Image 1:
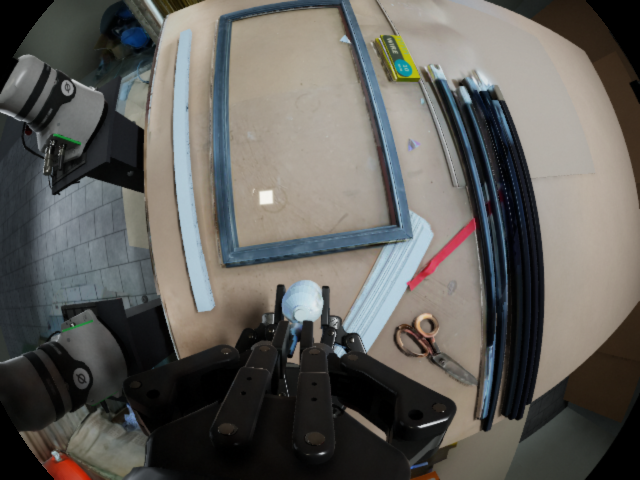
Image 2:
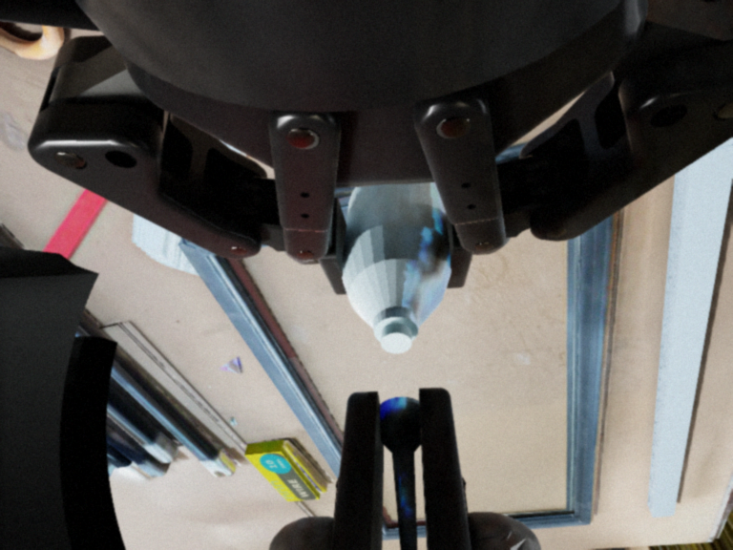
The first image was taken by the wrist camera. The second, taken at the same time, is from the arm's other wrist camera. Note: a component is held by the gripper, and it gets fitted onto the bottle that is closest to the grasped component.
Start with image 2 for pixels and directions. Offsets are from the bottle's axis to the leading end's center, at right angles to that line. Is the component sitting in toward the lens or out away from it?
in
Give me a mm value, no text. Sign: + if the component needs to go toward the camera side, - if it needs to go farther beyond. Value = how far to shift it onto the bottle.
-3.8
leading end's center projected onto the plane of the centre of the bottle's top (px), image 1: (298, 320)
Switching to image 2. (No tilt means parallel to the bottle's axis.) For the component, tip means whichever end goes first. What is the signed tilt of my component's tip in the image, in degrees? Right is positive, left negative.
-2.4°
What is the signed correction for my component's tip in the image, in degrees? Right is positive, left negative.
2.4°
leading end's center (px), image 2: (400, 415)
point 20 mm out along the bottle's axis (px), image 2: (397, 403)
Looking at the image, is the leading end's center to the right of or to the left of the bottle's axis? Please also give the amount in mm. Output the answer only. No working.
0.9 mm right
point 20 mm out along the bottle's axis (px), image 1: (298, 323)
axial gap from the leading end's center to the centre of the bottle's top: 25.7 mm
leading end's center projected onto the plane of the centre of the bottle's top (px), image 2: (399, 334)
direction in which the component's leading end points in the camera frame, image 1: [0.03, -0.09, 1.00]
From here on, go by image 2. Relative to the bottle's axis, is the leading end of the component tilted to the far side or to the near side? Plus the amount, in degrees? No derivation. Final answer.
6.2° to the far side
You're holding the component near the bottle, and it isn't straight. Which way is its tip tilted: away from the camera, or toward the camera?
away
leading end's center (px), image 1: (296, 331)
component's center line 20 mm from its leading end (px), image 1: (292, 345)
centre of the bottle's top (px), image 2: (396, 343)
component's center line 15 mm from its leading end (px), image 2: (404, 473)
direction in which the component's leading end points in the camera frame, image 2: [0.01, -0.56, 0.83]
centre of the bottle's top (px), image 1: (300, 315)
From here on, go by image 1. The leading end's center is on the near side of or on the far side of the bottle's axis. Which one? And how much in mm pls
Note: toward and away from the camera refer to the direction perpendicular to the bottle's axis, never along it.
3.9 mm to the far side
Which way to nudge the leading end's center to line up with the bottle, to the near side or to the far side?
near side
